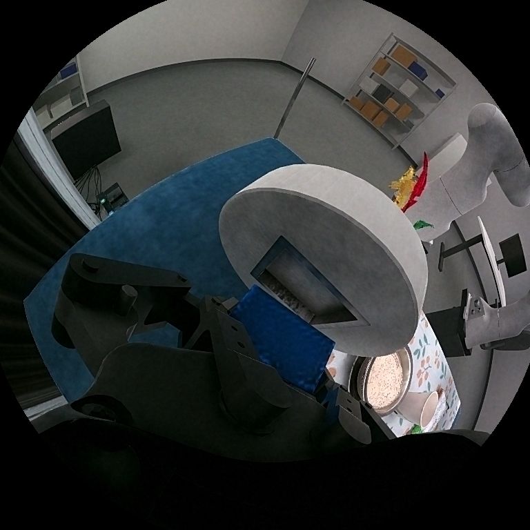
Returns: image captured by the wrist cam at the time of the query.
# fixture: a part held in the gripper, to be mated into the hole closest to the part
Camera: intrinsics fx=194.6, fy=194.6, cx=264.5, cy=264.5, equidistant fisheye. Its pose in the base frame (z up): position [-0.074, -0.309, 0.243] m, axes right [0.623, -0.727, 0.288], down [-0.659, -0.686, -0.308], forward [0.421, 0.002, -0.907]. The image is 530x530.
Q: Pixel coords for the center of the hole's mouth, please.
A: [300, 295]
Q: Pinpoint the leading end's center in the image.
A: [277, 327]
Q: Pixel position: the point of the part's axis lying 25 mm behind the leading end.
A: [259, 355]
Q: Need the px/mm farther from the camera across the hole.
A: 0.6
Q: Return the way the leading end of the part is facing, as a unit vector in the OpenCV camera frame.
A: [0.51, -0.62, 0.60]
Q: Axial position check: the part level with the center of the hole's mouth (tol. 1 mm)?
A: no
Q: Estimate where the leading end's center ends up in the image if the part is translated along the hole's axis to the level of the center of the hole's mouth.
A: [298, 300]
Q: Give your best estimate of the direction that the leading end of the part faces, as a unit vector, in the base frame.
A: [0.98, 0.06, -0.20]
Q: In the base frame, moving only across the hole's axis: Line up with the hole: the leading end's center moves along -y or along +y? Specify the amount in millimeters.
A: +y, 3.7 mm
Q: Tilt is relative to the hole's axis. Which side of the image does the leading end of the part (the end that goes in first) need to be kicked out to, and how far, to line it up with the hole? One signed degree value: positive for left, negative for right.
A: -6°
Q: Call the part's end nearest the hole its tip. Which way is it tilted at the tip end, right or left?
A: left
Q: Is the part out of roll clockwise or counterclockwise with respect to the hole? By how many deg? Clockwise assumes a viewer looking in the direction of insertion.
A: counterclockwise, 6°
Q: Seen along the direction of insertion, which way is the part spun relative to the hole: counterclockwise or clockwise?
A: It's spun counterclockwise.
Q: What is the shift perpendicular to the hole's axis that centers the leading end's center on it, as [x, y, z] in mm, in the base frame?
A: [0.0, 3.7, 9.3]
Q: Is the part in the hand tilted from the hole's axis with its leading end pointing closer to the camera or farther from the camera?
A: farther
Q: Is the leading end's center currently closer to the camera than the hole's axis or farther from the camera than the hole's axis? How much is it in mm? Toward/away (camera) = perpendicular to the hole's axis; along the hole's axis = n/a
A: farther, 9.9 mm
